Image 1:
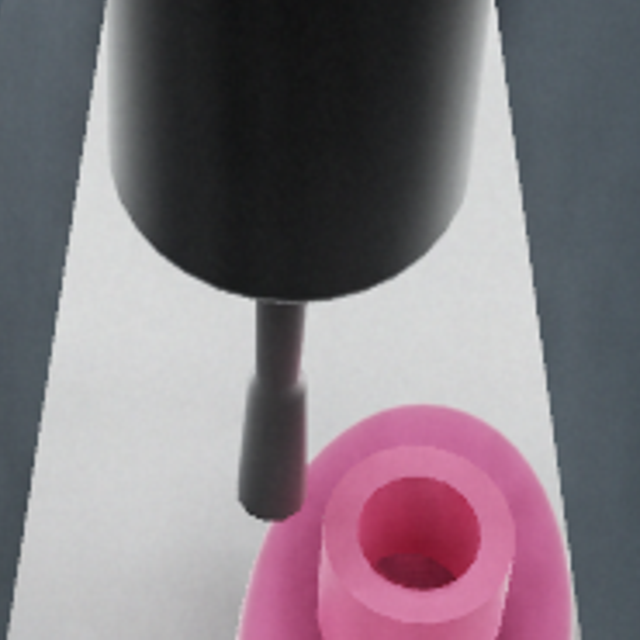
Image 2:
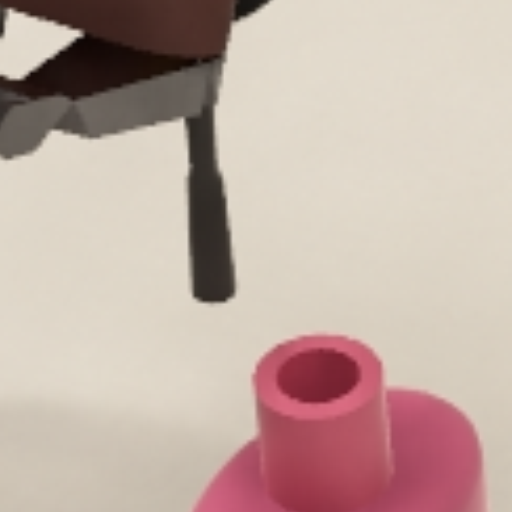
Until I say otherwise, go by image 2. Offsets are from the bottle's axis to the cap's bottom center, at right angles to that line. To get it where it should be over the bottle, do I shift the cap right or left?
right

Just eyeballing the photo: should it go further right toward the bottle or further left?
It should go further right.

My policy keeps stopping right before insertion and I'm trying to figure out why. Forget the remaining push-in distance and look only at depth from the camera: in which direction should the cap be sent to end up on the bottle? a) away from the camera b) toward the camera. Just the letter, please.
b

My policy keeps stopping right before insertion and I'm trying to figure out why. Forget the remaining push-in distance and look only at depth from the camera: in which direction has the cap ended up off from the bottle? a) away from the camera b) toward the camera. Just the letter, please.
a
